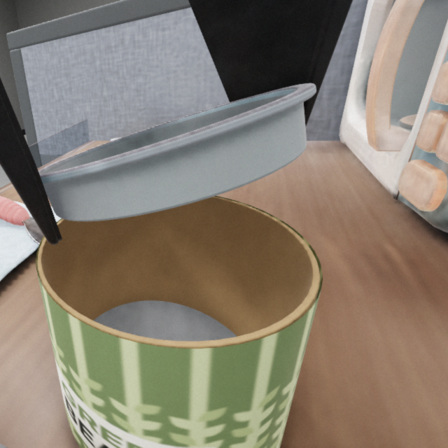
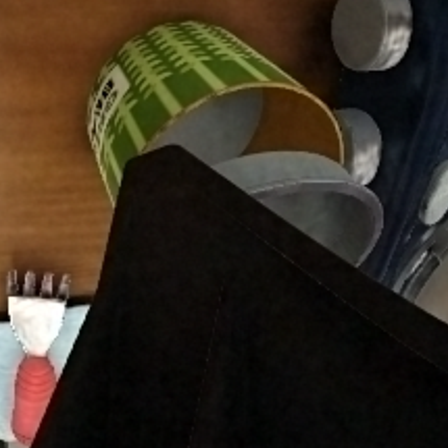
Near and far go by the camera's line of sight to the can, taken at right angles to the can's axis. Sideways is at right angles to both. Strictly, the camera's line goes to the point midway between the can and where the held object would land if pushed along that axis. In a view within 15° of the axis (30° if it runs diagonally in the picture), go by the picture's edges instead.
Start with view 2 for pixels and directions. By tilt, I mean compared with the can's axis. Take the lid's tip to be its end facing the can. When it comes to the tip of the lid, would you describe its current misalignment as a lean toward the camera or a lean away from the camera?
Toward
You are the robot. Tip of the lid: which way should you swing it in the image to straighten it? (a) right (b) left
b
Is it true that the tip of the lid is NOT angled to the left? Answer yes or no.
yes
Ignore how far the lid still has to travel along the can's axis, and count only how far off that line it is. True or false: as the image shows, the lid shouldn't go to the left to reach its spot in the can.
True
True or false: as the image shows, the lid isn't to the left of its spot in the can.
False
